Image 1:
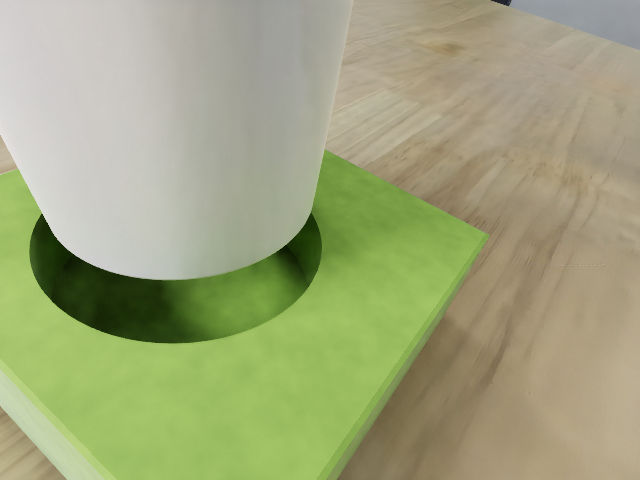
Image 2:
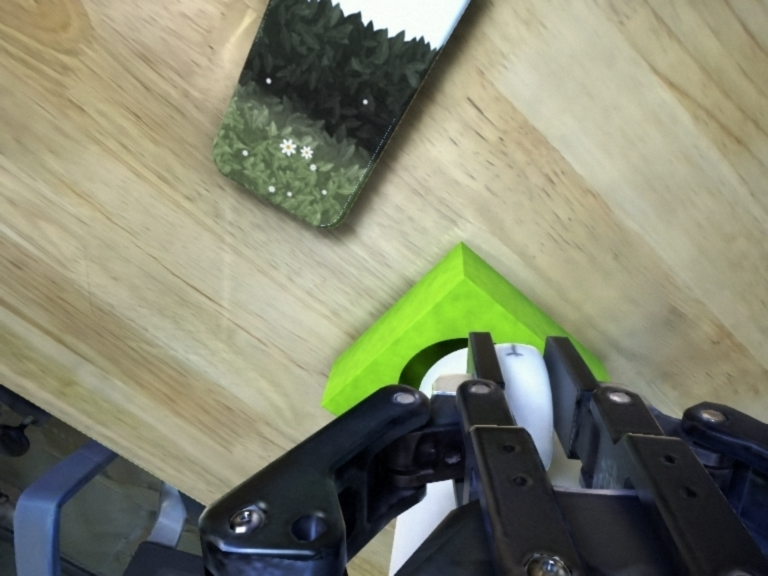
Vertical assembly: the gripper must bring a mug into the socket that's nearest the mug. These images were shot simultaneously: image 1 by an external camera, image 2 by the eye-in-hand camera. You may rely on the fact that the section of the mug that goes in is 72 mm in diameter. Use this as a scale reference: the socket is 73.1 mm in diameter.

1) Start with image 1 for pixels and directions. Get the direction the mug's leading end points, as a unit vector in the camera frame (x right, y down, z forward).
[-0.10, 0.75, 0.66]
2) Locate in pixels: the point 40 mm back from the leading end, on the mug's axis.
(171, 41)
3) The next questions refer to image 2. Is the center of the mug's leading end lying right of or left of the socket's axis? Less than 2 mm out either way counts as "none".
right
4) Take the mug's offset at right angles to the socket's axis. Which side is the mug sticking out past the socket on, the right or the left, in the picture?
right
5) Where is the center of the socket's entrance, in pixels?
(464, 393)
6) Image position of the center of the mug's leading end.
(482, 399)
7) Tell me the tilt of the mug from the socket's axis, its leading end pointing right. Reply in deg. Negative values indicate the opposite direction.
-1.0
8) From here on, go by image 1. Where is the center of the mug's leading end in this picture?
(189, 192)
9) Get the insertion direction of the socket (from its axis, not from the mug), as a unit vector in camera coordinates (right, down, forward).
[-0.18, 0.74, 0.65]
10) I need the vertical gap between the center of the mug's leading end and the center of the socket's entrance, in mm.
5.2 mm
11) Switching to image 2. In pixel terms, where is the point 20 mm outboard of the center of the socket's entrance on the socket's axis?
(465, 419)
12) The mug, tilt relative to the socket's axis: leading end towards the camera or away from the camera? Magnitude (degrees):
away, 4.6 degrees
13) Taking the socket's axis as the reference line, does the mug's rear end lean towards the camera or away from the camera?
towards
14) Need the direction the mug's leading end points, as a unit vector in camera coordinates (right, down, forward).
[0.10, -0.42, 0.90]
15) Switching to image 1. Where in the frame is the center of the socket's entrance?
(188, 229)
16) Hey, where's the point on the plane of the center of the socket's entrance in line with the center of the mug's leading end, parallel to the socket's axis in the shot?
(189, 207)
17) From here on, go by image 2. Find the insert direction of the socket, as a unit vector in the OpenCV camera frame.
[0.10, -0.49, 0.86]
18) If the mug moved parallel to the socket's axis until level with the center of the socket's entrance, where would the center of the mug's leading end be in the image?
(481, 393)
